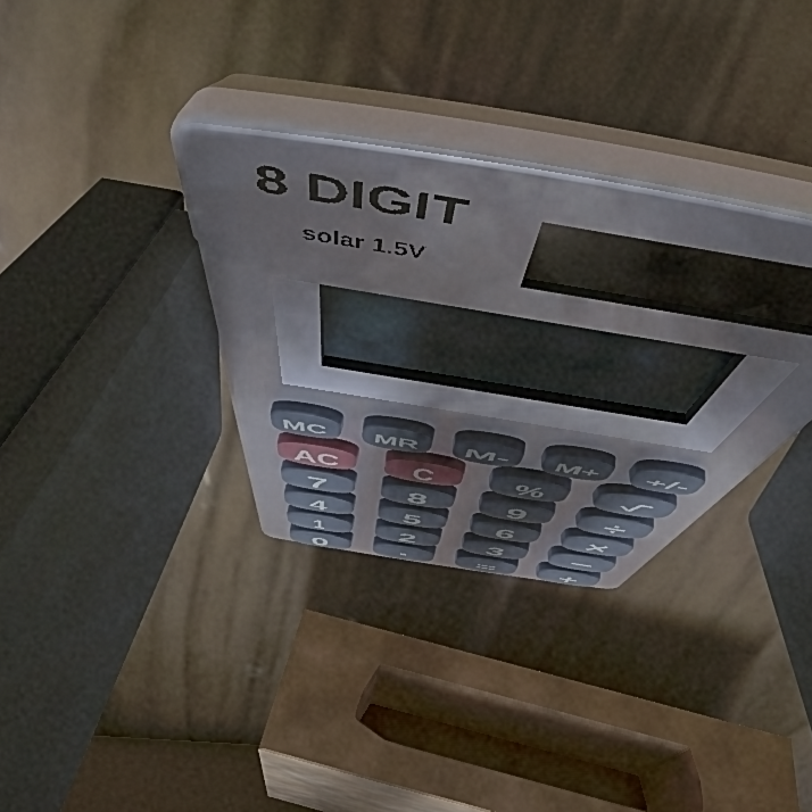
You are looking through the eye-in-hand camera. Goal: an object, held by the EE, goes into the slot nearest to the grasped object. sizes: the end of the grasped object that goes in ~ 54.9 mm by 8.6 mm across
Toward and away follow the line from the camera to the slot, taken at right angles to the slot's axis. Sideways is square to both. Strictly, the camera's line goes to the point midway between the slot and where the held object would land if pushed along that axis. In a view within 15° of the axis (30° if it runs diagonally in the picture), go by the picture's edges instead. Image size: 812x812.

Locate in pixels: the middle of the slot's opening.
(529, 740)
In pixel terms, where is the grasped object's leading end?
(441, 545)
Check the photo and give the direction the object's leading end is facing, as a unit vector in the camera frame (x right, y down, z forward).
[-0.13, 0.63, 0.76]
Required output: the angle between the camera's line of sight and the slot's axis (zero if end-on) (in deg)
17
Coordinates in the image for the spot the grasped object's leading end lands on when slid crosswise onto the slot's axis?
(566, 703)
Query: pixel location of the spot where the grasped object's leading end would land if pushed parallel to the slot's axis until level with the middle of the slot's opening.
(424, 598)
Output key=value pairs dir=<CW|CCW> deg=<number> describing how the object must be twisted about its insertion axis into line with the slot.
dir=CW deg=6
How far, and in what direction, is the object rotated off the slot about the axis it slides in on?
6 degrees counterclockwise
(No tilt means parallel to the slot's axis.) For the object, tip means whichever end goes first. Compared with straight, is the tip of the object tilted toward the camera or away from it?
The tip is tilted 5° away from the camera.
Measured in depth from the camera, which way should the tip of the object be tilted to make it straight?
Toward the camera
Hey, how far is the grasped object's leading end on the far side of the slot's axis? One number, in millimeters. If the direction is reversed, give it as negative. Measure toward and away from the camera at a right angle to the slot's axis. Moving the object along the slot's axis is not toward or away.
7.8
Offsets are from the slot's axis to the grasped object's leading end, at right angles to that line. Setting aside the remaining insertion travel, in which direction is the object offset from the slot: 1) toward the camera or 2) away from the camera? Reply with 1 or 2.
2
